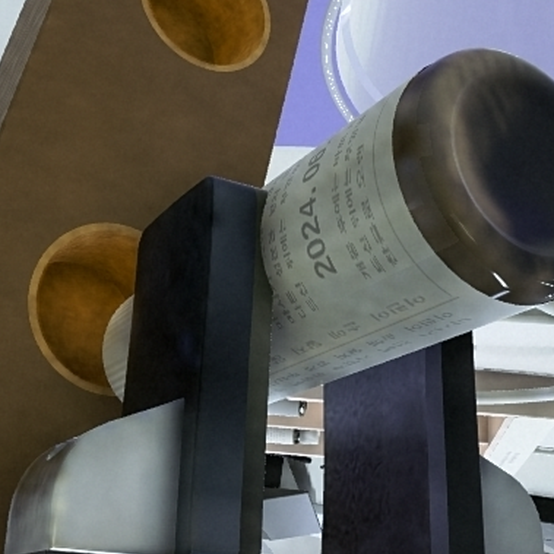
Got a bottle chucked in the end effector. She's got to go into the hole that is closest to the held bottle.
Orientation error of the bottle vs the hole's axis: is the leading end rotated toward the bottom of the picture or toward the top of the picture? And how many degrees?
Down, 3°
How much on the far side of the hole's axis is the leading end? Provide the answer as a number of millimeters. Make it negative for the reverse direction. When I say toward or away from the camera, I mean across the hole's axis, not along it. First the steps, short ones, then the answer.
Leading end at (166,356), hole at (115,307)
Gap along the axis ≈ 4.2 mm
Pushed straight in, it lands at (154,361)
Its miss has a component of 13.9 px further from the camera
Scale that way ≈ 5.88 px/mm
Offset = 13.9 / 5.88 = 2.4 mm
So: 2.4
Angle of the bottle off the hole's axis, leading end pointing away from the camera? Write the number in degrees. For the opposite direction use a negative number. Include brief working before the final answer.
Leading end at (166,356)
50 mm back along its center line: (350,257)
If it were straight, that would be at (368,278)
The difference has a component of 7.3 px nearer to the camera
At about 6.87 px/mm, that's 7.3 / 6.87 = 1.1 mm
Its rear end leans asin(1.1 / 50) = 1° that way, so its leading end points further from the camera
So: 1
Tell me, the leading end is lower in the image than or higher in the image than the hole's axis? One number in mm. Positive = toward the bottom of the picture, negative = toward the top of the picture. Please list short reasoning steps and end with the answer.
Leading end at (166,356), hole at (115,307)
Gap along the axis ≈ 4.2 mm
Pushed straight in, it lands at (154,361)
Its miss has a component of 65.2 px toward the bottom of the picture
Scale that way ≈ 6.46 px/mm
Offset = 65.2 / 6.46 = 10.1 mm
So: 10.1
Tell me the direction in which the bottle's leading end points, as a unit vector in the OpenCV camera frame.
[-0.52, 0.33, 0.79]
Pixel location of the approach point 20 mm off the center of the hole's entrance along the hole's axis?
(173,276)
